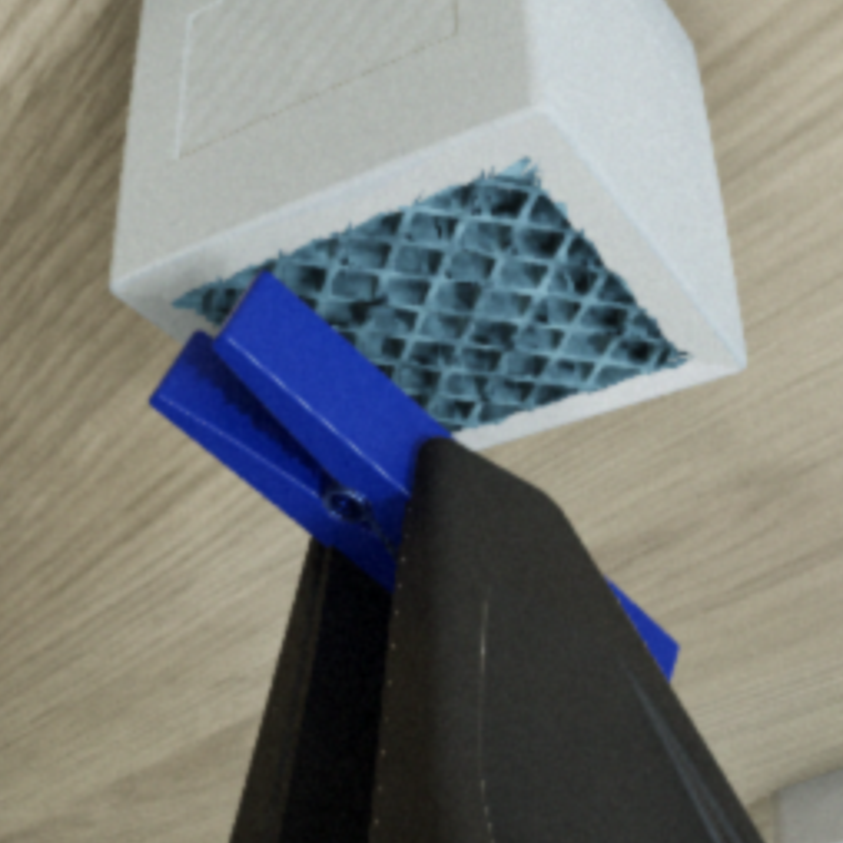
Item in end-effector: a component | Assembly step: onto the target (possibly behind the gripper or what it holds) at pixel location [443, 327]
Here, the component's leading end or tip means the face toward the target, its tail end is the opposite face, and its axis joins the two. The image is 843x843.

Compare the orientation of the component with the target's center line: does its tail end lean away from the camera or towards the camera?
Towards
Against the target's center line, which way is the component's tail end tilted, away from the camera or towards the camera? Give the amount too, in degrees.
Towards, 16°
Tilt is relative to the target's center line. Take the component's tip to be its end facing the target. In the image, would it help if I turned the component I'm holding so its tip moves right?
No
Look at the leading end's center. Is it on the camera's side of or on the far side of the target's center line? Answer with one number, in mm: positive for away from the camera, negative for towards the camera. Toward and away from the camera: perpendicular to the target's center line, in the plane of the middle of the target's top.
0.2
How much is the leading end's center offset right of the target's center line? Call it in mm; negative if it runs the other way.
0.2
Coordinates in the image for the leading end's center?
(450, 489)
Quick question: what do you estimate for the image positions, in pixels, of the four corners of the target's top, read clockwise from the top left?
(97, 287), (548, 99), (755, 371), (369, 487)
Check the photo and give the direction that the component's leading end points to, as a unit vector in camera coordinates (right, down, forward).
[0.34, -0.71, 0.61]
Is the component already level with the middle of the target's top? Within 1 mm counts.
No
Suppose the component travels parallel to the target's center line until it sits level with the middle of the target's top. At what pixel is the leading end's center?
(445, 328)
